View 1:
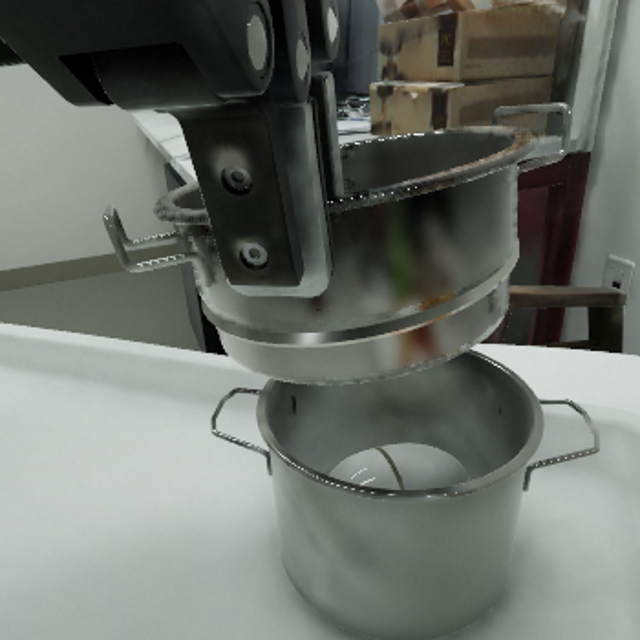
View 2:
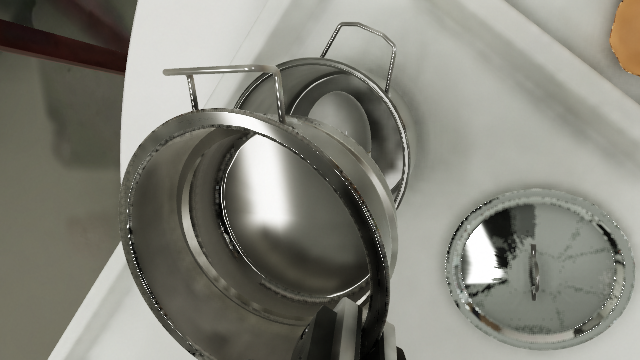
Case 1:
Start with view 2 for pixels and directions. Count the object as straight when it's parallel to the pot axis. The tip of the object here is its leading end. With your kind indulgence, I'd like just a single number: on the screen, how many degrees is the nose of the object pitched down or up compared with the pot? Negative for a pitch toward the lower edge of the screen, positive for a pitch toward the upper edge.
+6°
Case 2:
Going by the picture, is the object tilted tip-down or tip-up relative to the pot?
tip-up
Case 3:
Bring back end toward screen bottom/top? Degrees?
Toward screen top, 6°
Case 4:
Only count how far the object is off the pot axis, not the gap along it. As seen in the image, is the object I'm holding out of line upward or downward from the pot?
downward
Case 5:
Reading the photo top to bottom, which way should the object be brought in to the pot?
Toward the top
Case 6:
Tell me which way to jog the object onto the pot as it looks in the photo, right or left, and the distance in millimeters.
Left, 8.4 millimeters
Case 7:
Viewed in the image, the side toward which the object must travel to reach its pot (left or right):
Left
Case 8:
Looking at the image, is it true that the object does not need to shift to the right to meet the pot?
Yes
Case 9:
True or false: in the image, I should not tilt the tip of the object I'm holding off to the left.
False
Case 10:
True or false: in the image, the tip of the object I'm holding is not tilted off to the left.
True
